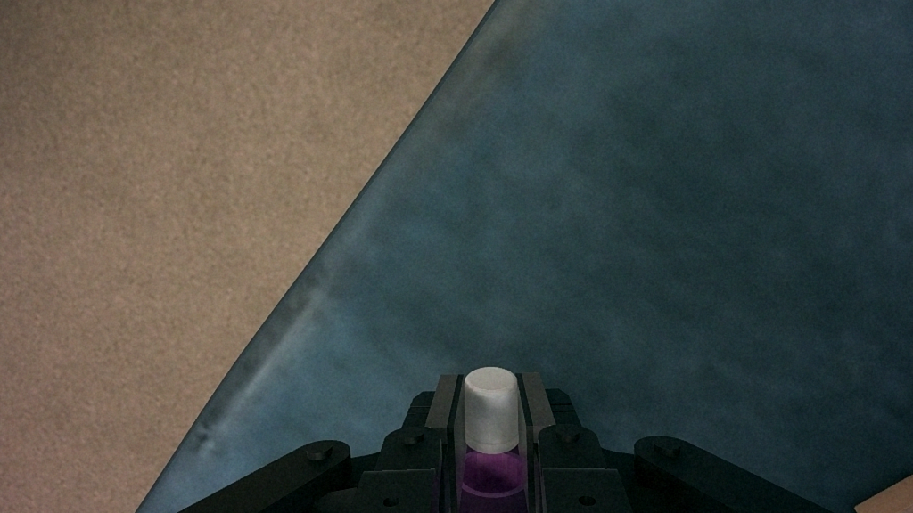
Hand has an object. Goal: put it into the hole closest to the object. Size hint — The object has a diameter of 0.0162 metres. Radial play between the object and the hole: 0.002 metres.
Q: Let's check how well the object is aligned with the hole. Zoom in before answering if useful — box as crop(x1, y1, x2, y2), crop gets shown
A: crop(350, 273, 590, 513)
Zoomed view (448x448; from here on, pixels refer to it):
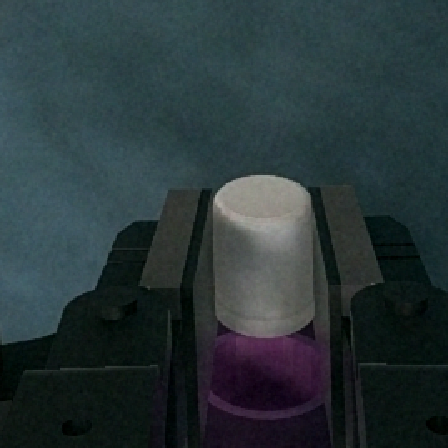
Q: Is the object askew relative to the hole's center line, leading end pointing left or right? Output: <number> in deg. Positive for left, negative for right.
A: -0.5
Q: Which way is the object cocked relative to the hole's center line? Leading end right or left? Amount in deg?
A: right, 0.5°
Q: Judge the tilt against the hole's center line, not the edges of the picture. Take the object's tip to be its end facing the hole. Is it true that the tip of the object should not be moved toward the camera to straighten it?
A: No
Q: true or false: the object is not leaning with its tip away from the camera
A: false
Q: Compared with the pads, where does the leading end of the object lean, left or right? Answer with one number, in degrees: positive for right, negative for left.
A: -1.2
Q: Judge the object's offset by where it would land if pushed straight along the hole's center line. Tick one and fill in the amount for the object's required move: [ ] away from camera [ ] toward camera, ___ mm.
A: Away from camera, 3.5 mm
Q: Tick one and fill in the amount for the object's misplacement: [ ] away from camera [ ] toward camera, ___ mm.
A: Toward camera, 3.5 mm
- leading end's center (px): (264, 303)
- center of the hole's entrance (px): (264, 370)
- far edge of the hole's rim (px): (264, 333)
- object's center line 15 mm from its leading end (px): (263, 218)
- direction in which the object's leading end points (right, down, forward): [0.03, 0.95, 0.30]
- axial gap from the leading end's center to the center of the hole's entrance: 13.9 mm
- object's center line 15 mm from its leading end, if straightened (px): (263, 213)
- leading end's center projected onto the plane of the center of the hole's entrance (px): (265, 383)
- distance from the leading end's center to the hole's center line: 3.5 mm
